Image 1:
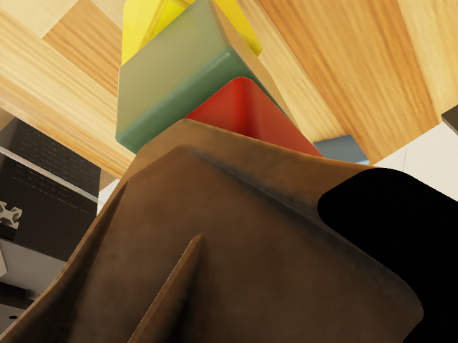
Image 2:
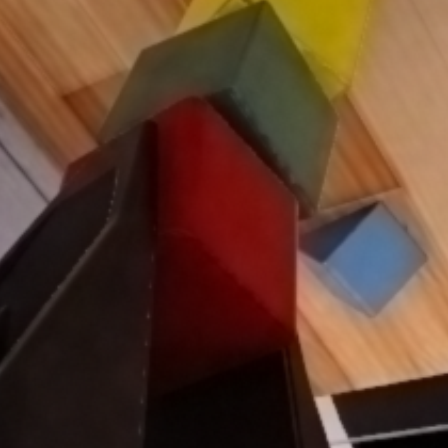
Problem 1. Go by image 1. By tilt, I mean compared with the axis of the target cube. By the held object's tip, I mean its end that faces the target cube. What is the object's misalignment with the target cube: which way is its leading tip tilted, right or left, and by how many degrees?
Right, 9.9 degrees

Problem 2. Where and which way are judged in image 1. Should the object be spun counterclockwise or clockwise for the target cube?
Clockwise

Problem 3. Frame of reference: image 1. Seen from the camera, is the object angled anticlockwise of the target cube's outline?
Yes

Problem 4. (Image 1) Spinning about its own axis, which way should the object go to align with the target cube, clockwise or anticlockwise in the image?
It should go clockwise.

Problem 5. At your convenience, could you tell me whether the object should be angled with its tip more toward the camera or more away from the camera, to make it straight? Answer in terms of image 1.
Toward

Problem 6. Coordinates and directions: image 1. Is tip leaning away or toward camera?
away

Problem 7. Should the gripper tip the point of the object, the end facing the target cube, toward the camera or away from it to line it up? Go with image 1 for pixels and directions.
Toward the camera

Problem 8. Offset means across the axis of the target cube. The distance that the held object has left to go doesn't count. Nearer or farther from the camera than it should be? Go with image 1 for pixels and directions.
farther

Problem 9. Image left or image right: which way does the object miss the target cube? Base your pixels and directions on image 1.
Image right

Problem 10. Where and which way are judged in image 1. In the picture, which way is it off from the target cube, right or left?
right

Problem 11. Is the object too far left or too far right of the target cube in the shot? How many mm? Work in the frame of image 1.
Right, 2.4 mm
